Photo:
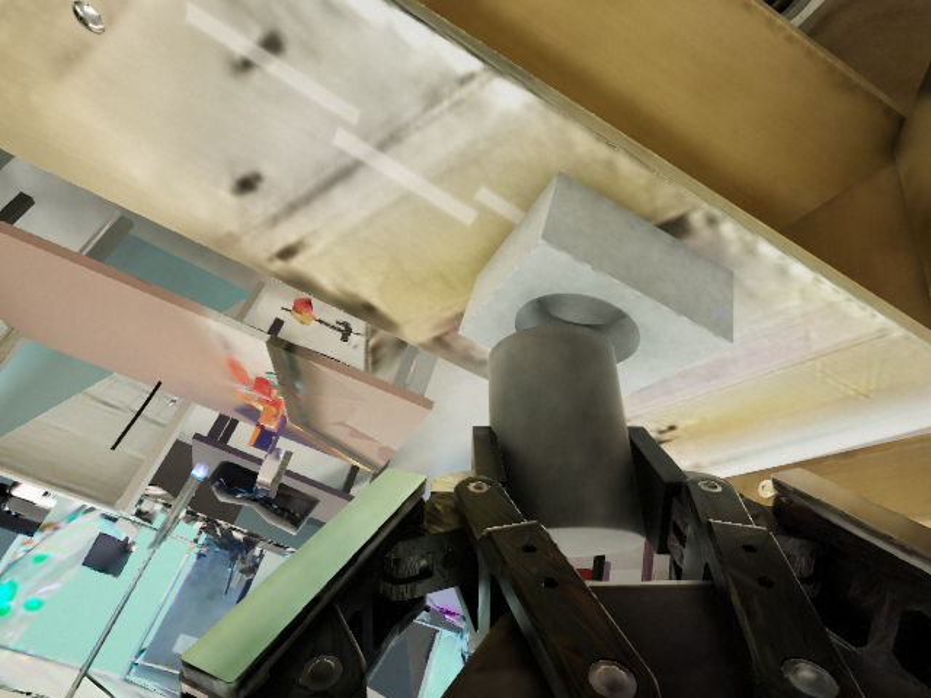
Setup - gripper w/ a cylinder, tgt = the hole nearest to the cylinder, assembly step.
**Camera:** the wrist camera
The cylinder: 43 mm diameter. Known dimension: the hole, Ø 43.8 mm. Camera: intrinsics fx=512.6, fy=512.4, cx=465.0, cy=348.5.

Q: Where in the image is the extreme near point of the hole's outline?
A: (584, 294)
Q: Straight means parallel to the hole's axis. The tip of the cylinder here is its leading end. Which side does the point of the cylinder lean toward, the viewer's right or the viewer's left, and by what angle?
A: The viewer's left, 15°
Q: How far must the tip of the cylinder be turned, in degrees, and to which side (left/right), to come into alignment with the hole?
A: 15 degrees, right
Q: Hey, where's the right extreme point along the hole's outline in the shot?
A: (638, 346)
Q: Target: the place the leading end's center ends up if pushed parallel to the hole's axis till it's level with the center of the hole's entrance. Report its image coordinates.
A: (555, 331)
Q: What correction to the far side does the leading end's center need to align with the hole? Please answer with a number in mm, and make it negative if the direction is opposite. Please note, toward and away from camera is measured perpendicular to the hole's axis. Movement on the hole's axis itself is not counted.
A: -1.1
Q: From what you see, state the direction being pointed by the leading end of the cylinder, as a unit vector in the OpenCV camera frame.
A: [0.01, -0.85, 0.52]
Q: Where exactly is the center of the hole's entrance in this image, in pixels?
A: (575, 333)
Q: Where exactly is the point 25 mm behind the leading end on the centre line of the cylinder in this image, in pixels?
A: (556, 425)
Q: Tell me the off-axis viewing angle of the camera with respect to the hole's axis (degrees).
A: 55
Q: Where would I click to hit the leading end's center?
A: (550, 358)
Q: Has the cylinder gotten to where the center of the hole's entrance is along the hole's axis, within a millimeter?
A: No
